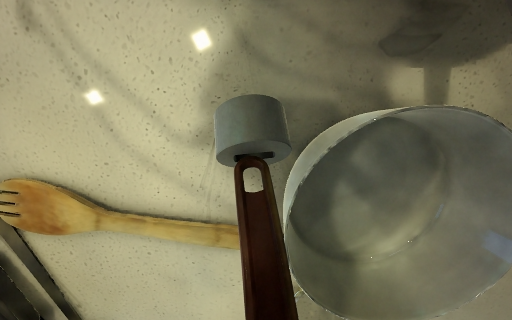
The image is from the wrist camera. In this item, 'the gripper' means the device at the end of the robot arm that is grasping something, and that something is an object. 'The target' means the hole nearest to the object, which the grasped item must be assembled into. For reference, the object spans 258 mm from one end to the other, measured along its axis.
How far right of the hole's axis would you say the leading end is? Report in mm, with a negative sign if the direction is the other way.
-2.9
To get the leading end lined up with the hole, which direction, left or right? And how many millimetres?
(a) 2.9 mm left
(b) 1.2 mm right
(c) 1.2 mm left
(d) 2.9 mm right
d
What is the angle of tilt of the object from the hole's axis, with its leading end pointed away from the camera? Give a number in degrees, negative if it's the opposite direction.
14
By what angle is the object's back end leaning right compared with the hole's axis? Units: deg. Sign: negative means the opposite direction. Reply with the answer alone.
1
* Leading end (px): (249, 157)
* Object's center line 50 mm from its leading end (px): (261, 246)
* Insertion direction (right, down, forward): [-0.11, -0.94, 0.33]
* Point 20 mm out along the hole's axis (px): (258, 188)
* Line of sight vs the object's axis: 56 deg
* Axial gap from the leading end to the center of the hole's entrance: 1.4 mm
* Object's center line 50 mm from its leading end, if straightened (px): (259, 248)
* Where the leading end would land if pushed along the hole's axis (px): (249, 155)
